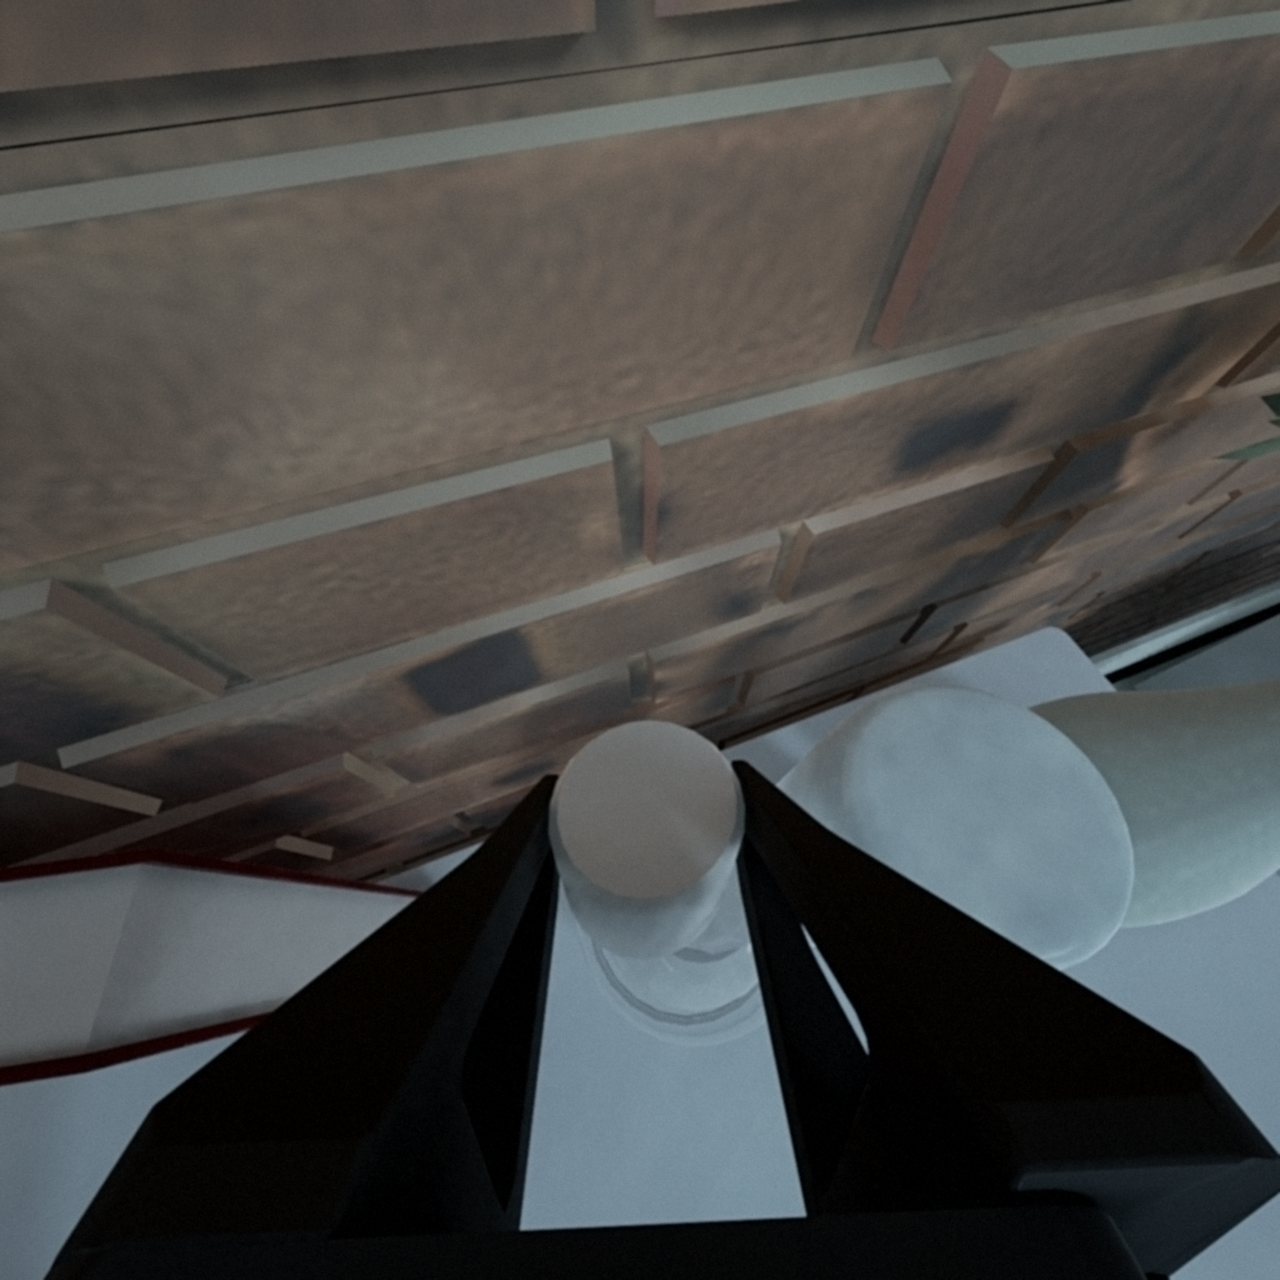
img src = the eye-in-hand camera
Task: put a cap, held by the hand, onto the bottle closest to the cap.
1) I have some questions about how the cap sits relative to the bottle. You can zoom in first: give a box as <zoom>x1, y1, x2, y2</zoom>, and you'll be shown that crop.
<zoom>480, 610, 950, 1080</zoom>
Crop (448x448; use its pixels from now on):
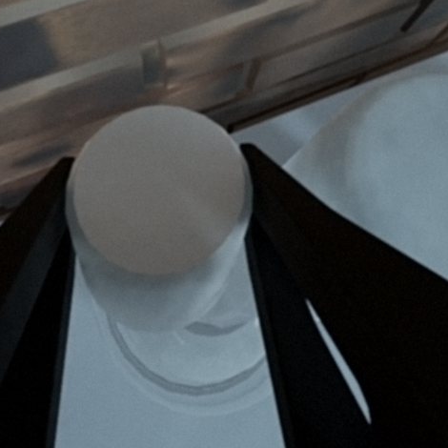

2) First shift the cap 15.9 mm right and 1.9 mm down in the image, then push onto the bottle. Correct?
Not yet. Swing the cap's tail end 14 deg down in the image, pivoting on its leading end. Then make that move, and push it straight on.

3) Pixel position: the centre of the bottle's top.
(220, 253)

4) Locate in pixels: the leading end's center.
(158, 239)

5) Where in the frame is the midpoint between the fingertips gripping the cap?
(157, 172)

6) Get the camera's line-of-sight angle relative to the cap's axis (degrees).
20 deg

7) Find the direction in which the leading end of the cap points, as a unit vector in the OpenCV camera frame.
[0.00, 0.68, 0.73]

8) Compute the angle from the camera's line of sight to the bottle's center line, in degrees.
8 deg

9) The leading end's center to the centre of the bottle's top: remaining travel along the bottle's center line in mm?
Unclear from nearly end-on: about 9 to 24 mm. A side view would help.

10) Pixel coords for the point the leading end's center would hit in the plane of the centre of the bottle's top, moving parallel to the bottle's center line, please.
(158, 245)
